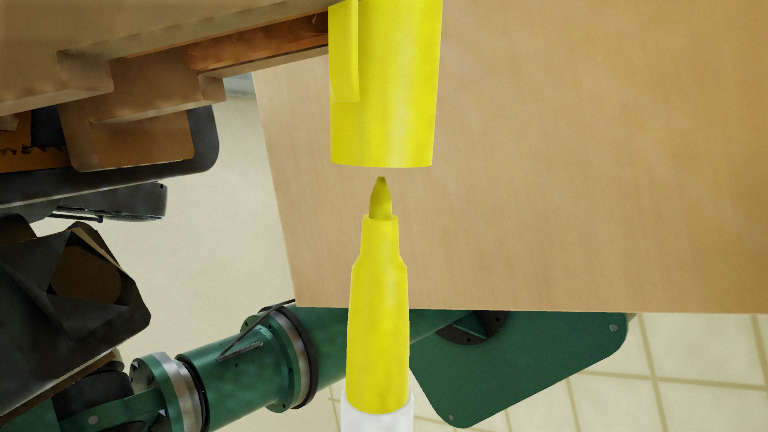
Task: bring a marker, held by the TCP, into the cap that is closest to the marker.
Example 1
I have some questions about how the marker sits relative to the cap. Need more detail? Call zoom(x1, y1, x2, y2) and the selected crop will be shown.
zoom(210, 110, 470, 370)
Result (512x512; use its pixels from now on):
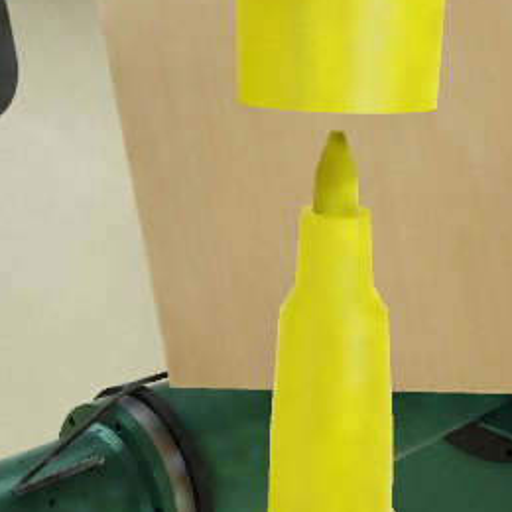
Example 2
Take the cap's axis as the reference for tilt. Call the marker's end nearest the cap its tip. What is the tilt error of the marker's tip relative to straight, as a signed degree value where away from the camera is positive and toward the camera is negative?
-3.7°
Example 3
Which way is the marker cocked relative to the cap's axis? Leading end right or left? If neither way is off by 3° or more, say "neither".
neither
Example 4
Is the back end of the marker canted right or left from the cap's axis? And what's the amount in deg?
right, 0.9°
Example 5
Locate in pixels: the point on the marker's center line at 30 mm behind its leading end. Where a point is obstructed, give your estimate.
(330, 493)
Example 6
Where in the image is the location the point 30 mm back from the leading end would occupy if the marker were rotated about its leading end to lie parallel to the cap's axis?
(324, 506)
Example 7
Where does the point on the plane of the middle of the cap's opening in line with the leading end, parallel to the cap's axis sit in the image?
(337, 96)
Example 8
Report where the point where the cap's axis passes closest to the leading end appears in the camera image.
(335, 141)
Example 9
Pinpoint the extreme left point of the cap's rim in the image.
(249, 100)
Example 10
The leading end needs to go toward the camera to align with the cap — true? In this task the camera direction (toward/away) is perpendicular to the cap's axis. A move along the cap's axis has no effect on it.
yes
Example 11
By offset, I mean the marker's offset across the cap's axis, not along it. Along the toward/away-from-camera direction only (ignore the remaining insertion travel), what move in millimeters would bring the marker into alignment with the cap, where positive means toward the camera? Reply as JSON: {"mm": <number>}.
{"mm": 6}
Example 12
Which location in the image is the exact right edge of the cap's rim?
(424, 106)
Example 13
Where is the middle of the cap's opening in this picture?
(336, 103)
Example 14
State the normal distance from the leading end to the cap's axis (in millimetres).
6 mm
